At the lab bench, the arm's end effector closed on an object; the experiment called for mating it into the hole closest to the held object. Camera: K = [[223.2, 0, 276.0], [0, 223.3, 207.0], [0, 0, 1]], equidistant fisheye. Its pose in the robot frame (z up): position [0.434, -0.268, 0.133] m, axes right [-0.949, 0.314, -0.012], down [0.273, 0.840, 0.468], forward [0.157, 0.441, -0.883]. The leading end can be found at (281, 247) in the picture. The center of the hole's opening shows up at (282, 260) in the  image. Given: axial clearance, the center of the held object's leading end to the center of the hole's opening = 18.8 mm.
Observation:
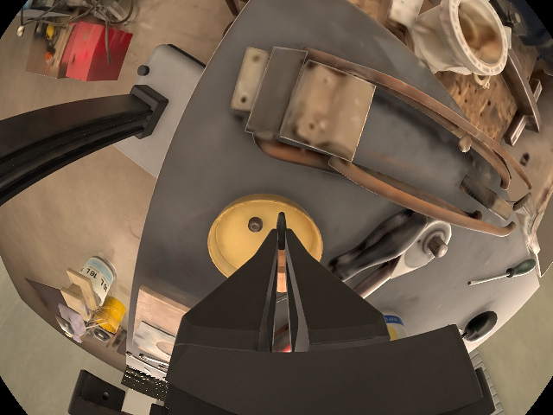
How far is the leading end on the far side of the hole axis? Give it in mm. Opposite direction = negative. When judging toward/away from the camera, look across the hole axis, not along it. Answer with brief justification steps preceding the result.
Leading end at (281, 247), hole at (282, 260)
Gap along the axis ≈ 18.8 mm
Pushed straight in, it lands at (281, 266)
Its miss has a component of 5.3 px toward the camera
Scale that way ≈ 1.34 px/mm
Offset = 5.3 / 1.34 = 4.0 mm
Answer: -4.0
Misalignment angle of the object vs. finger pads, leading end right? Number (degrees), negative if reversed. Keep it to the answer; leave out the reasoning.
0
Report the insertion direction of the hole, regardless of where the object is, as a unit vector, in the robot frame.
[0.28, 0.93, -0.24]
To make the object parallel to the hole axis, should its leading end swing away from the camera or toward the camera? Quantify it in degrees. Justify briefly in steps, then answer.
If it were straight, the object would be seen about 38° from end-on
It's seen about 43° from end-on
Its back end leans 43 - 38 = 5° away from the camera, so its leading end points toward the camera
Answer: Away, 5°
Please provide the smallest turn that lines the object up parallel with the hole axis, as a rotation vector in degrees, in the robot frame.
[-5, 2, 0]
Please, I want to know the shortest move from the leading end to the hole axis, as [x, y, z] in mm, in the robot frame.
[-0.6, -0.8, -3.8]
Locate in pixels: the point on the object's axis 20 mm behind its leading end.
(281, 219)
